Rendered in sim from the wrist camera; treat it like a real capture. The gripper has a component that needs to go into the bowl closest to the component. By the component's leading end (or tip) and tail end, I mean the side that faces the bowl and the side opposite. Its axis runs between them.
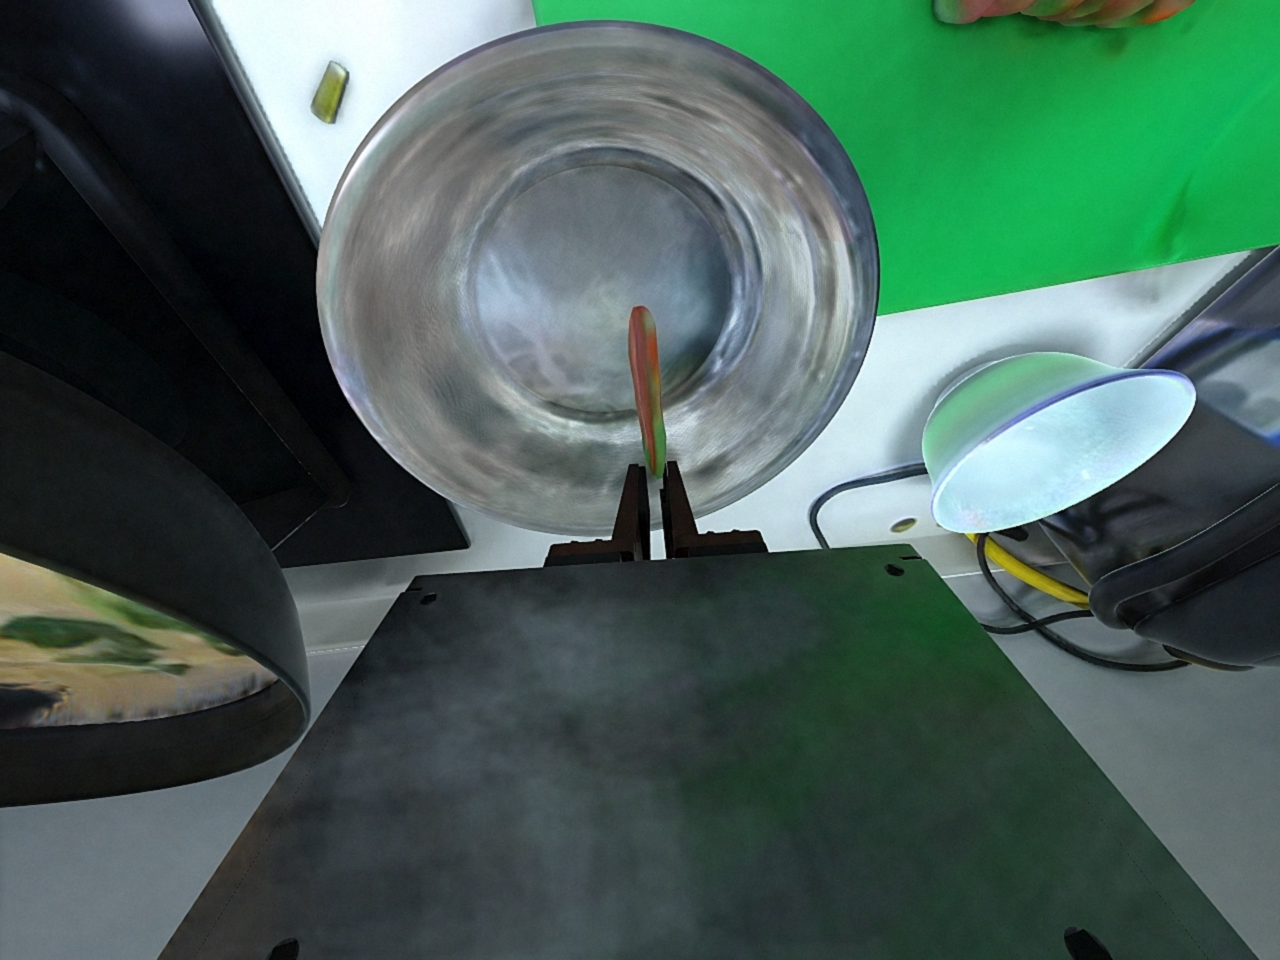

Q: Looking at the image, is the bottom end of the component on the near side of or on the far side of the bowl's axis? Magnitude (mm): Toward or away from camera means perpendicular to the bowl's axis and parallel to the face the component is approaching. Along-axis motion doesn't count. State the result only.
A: near side, 2 mm

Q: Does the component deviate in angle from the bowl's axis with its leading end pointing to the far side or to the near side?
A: far side

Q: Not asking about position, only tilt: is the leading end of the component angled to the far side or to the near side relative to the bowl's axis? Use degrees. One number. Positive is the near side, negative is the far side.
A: -3

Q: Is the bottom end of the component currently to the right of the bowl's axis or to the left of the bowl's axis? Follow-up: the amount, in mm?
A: right, 9 mm

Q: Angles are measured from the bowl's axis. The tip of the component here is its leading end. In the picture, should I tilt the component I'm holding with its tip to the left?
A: No

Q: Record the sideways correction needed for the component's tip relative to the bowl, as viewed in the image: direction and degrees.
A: Right, 9°

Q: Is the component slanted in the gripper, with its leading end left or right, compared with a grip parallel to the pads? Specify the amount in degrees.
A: left, 16 degrees
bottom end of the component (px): (638, 388)
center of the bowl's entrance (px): (615, 388)
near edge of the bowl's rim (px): (549, 71)
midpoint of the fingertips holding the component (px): (655, 488)
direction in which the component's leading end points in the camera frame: [-0.28, -0.66, 0.70]
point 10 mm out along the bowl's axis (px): (618, 403)
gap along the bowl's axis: 5 mm
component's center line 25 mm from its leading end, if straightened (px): (646, 428)
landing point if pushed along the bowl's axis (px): (636, 381)
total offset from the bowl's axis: 9 mm
